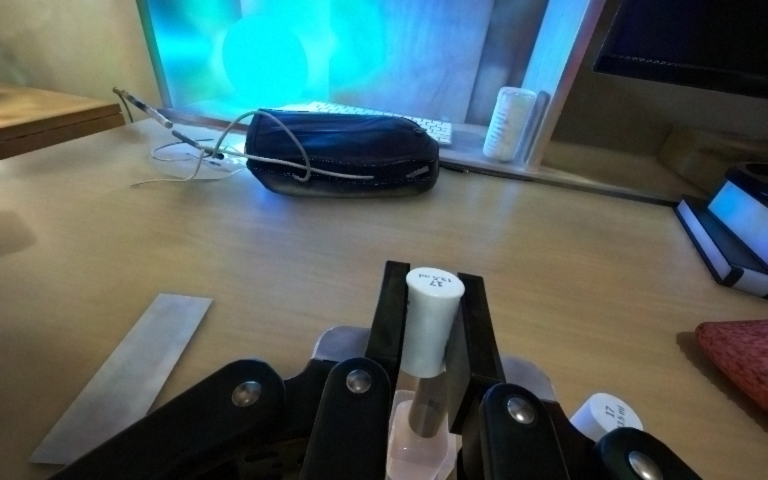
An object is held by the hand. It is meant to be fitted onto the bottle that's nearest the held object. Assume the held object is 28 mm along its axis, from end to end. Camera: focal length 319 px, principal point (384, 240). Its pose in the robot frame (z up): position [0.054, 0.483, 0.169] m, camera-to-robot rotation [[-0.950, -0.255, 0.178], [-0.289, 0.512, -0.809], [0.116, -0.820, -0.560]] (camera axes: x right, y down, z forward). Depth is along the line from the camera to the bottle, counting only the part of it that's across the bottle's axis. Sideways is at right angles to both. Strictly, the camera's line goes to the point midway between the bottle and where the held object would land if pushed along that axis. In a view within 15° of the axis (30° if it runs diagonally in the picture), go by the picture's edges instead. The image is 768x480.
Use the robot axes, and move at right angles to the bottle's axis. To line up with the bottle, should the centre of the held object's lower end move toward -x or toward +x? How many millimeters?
9.2 mm -x

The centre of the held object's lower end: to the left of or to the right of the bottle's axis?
Left

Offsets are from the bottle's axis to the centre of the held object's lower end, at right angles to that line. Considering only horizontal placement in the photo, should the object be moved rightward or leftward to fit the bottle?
It should be moved rightward.

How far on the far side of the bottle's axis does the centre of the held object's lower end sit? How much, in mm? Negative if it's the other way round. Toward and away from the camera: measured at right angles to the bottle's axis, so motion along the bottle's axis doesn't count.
-6.1

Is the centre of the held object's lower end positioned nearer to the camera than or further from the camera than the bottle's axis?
Nearer

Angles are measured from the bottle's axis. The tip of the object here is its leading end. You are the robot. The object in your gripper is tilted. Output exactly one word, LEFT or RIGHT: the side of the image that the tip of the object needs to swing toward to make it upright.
LEFT

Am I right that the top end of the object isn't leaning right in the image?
Yes

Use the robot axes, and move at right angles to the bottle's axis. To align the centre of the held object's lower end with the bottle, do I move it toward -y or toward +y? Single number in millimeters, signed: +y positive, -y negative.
-5.3

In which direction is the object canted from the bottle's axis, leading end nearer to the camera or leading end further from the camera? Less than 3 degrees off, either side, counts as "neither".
Nearer

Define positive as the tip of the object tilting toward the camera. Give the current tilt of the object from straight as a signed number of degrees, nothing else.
12

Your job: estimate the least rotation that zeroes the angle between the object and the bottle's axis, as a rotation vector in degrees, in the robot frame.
[-13, -2, 0]

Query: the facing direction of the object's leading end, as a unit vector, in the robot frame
[-0.04, 0.22, -0.98]
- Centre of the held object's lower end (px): (418, 357)
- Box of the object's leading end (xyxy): [391, 338, 446, 378]
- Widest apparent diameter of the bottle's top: 40 px
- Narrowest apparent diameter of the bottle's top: 32 px
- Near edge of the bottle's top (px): (432, 401)
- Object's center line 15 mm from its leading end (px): (427, 317)
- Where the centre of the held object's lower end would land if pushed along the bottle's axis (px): (409, 389)
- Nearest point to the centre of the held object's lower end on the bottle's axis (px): (449, 353)
